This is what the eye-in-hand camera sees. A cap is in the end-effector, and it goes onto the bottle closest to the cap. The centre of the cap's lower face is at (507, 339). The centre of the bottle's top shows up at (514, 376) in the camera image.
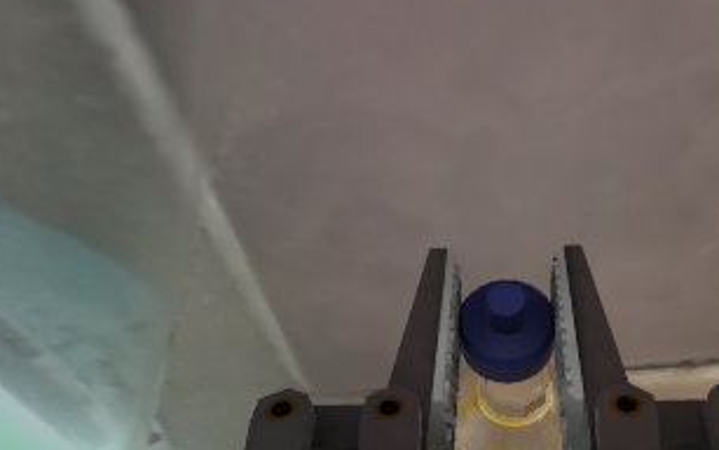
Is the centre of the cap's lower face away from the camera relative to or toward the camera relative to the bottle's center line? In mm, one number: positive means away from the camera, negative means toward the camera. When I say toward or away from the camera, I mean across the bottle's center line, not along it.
2.9
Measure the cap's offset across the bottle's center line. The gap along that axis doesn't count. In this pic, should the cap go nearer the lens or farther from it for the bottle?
Nearer
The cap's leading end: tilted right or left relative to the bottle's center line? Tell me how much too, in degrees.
Right, 1°
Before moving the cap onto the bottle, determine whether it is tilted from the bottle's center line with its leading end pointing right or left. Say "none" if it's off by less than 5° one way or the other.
none
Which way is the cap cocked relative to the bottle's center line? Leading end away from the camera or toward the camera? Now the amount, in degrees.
Away, 6°
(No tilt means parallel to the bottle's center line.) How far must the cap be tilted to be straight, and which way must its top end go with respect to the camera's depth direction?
6 degrees, top end away from the camera
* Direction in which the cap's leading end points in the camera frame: [0.04, 0.45, 0.89]
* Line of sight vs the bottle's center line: 28°
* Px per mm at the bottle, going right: 3.6
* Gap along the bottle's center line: 14.8 mm
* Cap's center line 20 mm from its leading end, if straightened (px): (507, 295)
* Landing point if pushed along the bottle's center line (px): (507, 367)
